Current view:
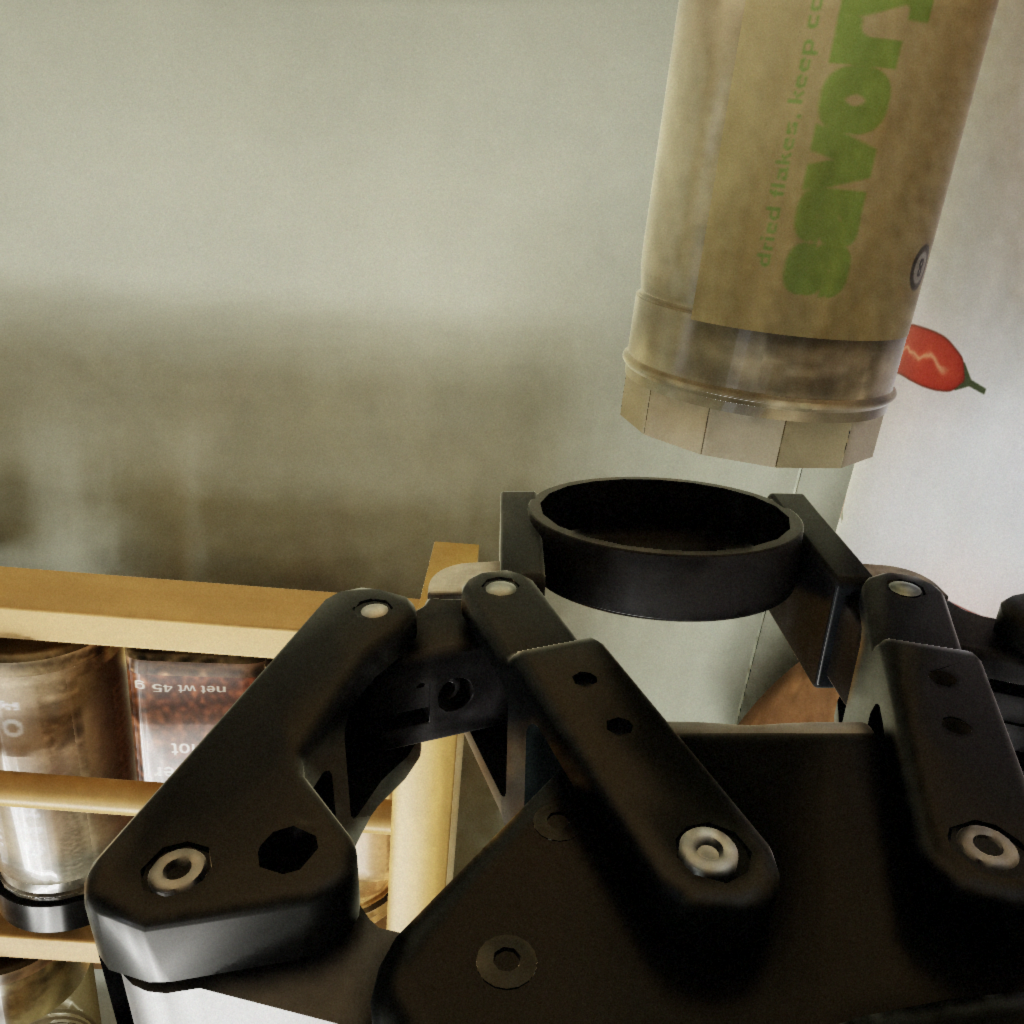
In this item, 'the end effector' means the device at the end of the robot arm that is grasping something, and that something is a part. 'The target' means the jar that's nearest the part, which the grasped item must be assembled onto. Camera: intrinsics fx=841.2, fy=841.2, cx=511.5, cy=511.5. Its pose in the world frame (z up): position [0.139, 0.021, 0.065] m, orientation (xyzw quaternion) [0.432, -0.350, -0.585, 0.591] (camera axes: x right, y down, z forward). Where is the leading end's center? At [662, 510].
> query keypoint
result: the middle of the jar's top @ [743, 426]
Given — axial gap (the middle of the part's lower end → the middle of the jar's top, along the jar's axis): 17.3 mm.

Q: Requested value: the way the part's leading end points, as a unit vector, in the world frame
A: [-0.10, 0.06, -0.99]
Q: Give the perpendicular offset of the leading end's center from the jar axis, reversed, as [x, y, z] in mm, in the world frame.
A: [0.9, -11.8, 0.0]
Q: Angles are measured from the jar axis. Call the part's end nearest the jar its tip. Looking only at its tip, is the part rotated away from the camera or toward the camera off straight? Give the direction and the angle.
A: Away from the camera, 5°
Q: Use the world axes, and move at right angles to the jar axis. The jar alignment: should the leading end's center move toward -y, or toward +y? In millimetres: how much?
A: -y, 11.8 mm
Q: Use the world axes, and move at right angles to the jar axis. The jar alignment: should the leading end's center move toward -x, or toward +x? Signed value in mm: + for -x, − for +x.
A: -0.9
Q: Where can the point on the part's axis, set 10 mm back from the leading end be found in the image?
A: [658, 560]
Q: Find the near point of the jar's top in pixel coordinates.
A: [741, 462]
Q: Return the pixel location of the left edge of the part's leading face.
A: [531, 497]
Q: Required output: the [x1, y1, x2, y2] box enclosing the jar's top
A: [621, 393, 871, 468]
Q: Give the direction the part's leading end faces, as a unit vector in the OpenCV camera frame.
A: [0.02, -0.96, -0.29]
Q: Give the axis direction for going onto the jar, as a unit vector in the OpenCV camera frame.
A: [0.09, -0.92, -0.38]
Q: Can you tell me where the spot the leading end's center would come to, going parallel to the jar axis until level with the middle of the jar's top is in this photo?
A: [678, 420]
